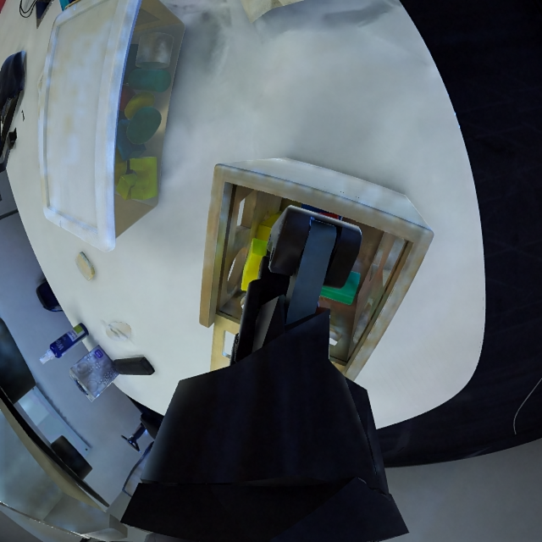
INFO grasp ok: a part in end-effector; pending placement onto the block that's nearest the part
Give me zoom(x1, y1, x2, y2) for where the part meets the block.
zoom(230, 180, 350, 300)
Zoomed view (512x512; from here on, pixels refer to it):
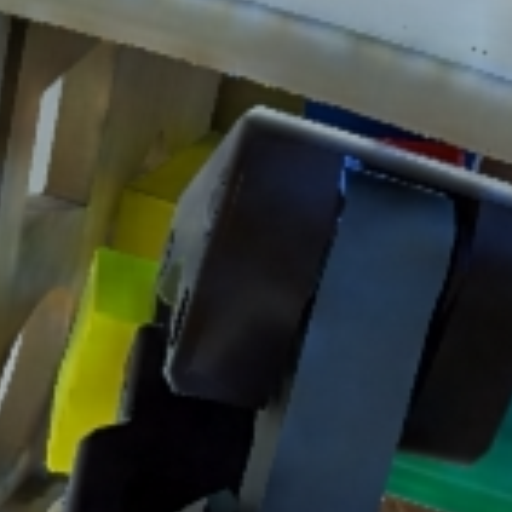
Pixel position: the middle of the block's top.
x=169, y=264
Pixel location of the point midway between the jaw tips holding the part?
x=188, y=378
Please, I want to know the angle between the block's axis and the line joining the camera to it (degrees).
28.7
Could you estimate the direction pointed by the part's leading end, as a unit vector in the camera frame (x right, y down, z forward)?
[-0.04, -0.46, 0.89]
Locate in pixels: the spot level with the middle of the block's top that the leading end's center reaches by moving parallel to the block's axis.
x=233, y=259
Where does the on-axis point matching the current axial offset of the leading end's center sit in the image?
x=80, y=342
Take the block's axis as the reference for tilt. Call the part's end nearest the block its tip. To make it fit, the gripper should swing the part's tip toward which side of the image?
Right
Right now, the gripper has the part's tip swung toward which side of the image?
Left
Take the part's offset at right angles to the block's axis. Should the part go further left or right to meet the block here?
left
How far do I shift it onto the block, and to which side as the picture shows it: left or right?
15.0 mm to the left
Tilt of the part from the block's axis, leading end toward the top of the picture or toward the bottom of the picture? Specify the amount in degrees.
1.2° up
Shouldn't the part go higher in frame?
No
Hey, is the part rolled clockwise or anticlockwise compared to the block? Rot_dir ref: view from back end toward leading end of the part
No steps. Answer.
Clockwise
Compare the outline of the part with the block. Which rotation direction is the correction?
Counterclockwise
